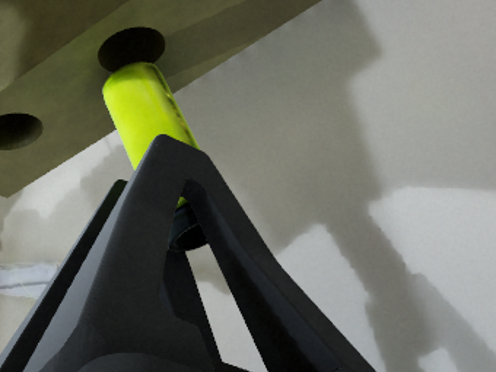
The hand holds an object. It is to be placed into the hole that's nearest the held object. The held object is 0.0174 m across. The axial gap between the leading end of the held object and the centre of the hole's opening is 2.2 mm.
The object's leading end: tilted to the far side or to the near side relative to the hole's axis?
Near side

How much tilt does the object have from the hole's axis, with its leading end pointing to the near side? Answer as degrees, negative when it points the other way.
2

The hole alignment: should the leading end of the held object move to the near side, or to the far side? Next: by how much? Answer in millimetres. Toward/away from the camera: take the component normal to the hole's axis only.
9.5 mm to the near side

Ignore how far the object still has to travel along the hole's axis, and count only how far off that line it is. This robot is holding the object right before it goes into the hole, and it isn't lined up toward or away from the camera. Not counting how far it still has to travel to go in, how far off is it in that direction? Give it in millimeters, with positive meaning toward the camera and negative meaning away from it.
-9.5 mm

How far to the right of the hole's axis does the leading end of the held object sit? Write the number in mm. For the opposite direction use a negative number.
-2.8

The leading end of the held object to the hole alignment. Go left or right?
Right

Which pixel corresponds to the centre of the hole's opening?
(131, 51)

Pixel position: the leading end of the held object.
(130, 80)

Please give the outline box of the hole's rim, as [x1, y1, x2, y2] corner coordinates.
[97, 26, 165, 73]

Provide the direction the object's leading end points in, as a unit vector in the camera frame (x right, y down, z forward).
[-0.37, -0.74, 0.56]

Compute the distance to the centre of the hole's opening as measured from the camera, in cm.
17.5 cm

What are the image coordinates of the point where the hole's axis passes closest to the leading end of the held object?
(133, 57)

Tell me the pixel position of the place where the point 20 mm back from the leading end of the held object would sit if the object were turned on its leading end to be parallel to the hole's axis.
(148, 140)

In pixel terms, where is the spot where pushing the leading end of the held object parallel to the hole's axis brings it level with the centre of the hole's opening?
(128, 74)
